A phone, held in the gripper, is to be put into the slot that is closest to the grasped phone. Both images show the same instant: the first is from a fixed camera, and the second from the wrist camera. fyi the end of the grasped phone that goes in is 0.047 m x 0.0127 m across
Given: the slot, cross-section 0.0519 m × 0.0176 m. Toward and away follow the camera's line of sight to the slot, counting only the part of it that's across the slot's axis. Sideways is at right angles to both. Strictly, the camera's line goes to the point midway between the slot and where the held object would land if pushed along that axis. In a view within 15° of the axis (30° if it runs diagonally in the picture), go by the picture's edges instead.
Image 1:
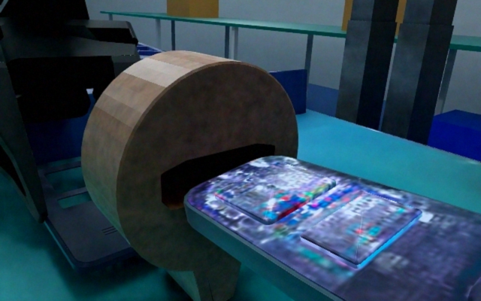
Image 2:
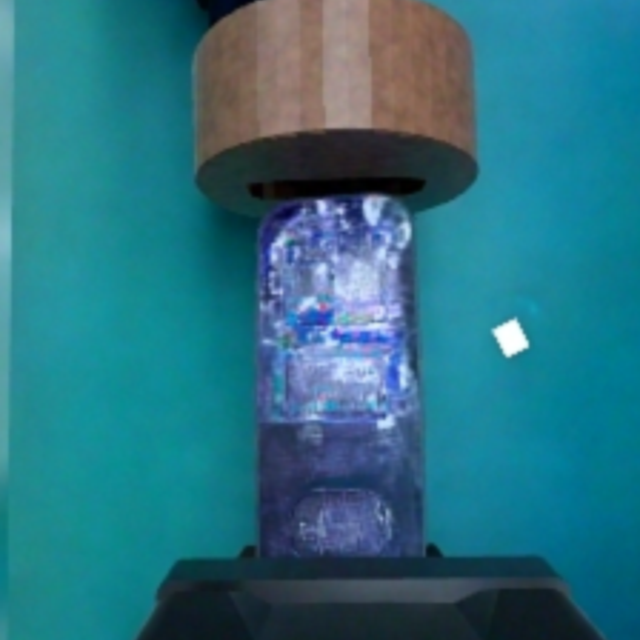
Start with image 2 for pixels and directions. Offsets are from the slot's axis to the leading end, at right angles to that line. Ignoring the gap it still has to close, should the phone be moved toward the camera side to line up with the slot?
Yes
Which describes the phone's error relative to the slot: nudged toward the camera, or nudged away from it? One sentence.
It's nudged away from the camera.
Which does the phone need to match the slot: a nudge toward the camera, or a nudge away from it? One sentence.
It needs a nudge toward the camera.
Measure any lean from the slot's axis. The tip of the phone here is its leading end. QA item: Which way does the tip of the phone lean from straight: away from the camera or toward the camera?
The tip leans 6° away from the camera.
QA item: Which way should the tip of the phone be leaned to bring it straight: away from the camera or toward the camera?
The tip should be leaned 6° toward the camera.
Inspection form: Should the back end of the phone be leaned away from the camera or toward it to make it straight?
The back end should be leaned 6° away from the camera.
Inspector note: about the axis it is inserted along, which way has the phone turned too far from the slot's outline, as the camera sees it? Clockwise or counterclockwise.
counterclockwise
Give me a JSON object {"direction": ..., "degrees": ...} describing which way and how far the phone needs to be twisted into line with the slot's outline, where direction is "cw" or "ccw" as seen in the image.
{"direction": "cw", "degrees": 8}
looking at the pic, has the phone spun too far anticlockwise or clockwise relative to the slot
anticlockwise
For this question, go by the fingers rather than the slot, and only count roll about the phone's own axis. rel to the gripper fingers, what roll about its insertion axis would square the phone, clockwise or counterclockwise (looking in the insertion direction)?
clockwise
